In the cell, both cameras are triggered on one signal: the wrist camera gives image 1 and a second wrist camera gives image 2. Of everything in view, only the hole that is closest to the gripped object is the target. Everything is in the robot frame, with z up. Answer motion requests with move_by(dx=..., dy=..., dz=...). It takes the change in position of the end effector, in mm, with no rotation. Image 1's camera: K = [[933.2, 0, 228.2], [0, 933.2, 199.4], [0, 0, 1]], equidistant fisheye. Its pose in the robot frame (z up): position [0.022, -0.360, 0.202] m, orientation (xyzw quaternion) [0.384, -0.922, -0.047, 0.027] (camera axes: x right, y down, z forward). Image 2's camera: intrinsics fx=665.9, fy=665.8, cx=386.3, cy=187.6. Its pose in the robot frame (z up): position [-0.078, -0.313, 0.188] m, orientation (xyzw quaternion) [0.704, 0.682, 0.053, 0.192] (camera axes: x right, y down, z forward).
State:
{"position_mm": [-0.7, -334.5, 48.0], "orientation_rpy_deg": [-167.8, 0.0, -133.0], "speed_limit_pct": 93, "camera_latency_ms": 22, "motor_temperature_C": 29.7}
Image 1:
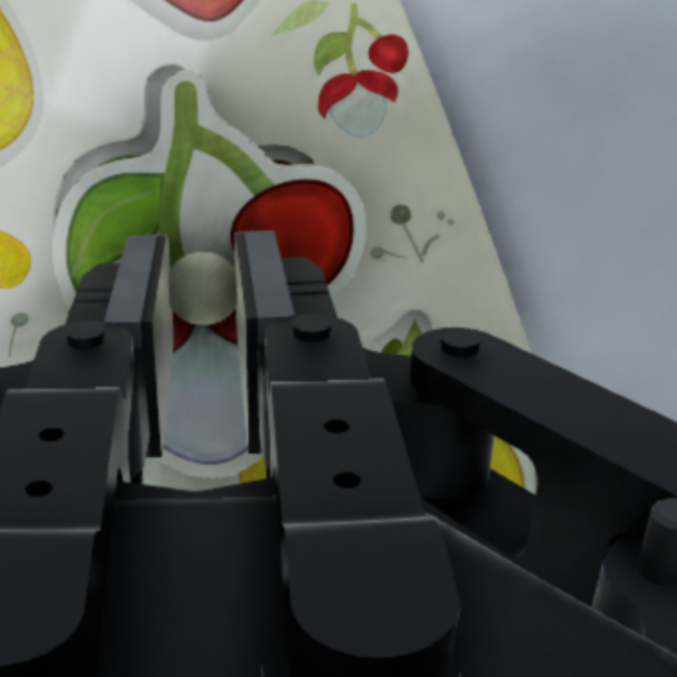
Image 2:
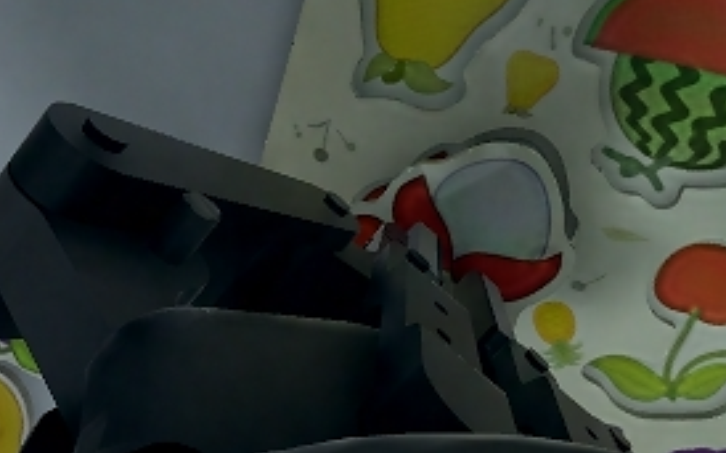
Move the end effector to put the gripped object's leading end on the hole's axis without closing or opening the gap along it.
move_by(dx=3.3, dy=2.2, dz=0.0)
